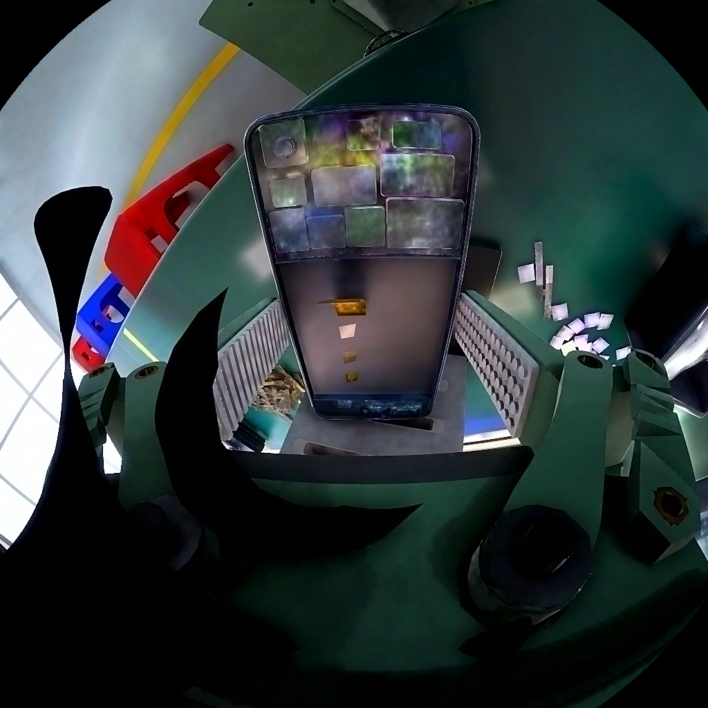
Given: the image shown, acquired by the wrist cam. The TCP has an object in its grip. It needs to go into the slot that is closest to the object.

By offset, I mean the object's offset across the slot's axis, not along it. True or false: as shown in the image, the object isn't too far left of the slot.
False
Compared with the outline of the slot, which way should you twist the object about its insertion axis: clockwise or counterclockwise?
Twist it clockwise.
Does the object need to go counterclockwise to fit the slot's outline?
No
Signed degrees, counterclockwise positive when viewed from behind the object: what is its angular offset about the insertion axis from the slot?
+12
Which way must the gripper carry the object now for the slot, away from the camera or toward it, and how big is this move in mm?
Away from the camera, 1.5 mm.
